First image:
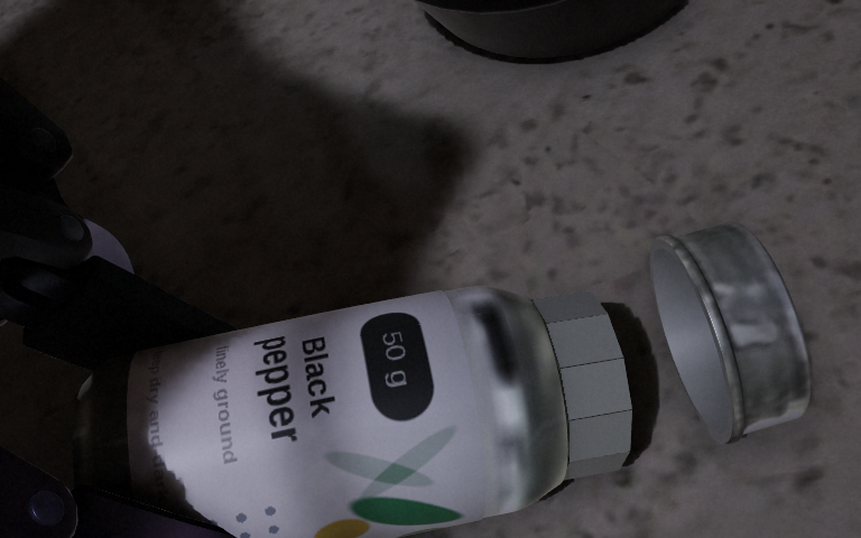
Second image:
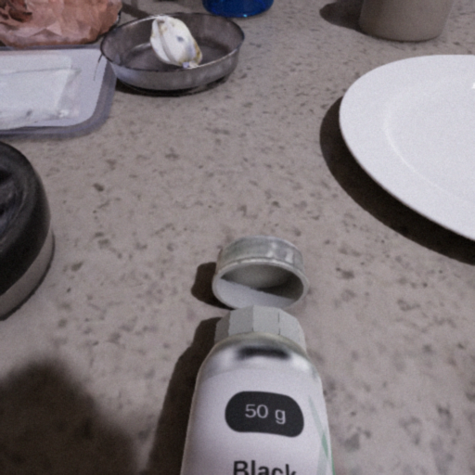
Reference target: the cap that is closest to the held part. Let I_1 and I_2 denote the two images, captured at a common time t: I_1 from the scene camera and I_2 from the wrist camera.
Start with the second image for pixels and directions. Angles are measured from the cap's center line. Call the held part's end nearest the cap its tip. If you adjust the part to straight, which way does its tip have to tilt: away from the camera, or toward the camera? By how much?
Toward the camera, 12 degrees

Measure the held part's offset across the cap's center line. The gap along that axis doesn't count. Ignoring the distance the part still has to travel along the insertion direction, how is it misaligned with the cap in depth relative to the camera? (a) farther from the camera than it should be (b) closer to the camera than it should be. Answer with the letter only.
a

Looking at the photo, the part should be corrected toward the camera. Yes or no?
Yes

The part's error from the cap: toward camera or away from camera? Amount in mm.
Away from camera, 5 mm.
